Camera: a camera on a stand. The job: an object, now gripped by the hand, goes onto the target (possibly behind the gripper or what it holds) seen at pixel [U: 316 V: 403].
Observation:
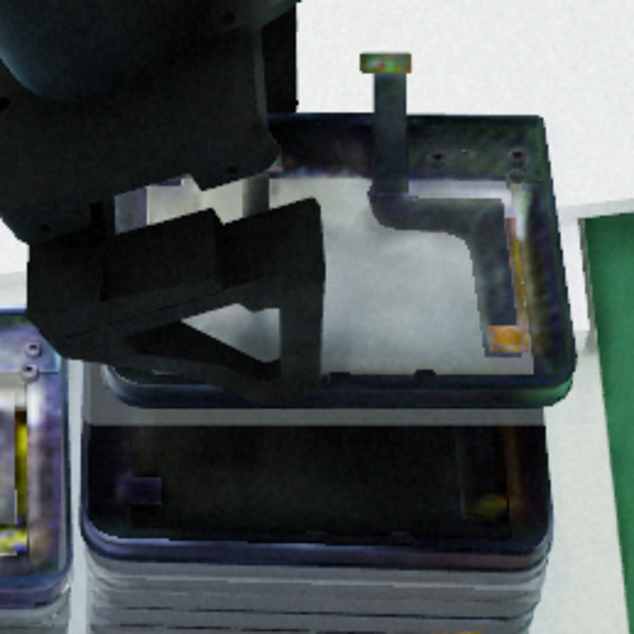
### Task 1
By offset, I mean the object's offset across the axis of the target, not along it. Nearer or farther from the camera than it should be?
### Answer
farther
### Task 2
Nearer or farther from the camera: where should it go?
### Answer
nearer
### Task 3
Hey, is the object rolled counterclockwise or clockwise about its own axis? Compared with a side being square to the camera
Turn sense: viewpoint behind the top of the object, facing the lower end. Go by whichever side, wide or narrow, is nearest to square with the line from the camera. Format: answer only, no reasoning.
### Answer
counterclockwise
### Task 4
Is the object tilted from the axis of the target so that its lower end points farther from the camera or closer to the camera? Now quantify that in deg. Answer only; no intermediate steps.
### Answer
1° farther
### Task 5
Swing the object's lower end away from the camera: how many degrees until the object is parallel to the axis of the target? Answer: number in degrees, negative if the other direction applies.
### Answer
-1
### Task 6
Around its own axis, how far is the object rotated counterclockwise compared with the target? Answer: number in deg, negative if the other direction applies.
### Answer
2
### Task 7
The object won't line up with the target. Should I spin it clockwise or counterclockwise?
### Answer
Spin it 2° clockwise.
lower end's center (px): (330, 266)
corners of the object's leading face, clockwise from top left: (77, 115), (554, 121), (597, 425), (83, 425)
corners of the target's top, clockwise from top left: (85, 256), (533, 275), (559, 559), (78, 543)
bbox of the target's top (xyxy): [78, 256, 559, 559]
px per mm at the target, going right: 3.8
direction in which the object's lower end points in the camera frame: [-0.09, 0.49, 0.87]
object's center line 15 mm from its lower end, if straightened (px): (336, 229)
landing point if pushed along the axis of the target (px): (324, 302)
